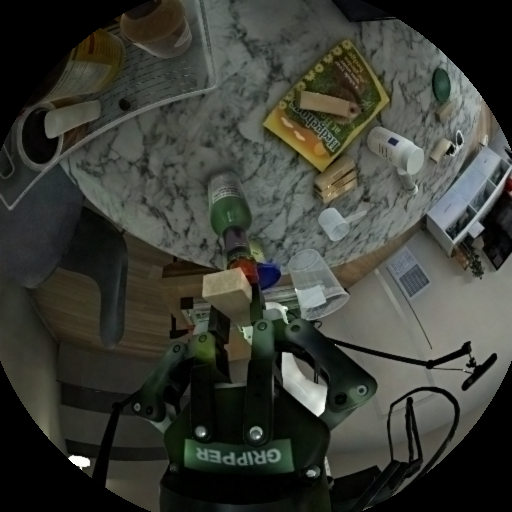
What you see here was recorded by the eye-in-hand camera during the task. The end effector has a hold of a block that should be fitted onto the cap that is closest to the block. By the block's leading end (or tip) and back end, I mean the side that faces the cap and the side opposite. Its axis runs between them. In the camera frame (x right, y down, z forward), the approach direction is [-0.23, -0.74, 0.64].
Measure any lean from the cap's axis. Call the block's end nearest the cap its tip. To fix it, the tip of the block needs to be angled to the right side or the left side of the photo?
It needs to be angled to the left side.
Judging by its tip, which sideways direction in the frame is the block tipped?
Right
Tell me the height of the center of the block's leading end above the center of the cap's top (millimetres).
13
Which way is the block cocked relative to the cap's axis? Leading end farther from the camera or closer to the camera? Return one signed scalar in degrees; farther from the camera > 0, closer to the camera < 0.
-3.2
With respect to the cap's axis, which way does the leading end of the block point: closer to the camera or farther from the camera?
Closer
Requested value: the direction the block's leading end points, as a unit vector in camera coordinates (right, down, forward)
[-0.13, -0.79, 0.60]
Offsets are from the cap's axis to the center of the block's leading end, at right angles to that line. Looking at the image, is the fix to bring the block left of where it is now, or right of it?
The fix is to bring it right.
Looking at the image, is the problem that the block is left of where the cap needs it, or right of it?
It's left of it.
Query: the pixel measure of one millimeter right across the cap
1.2
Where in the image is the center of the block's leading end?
(239, 294)
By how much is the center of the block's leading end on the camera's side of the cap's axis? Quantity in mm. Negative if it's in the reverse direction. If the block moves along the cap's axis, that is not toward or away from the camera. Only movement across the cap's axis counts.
5
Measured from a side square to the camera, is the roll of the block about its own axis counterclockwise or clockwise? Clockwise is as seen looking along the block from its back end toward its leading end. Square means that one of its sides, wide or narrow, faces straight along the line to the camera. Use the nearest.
Counterclockwise
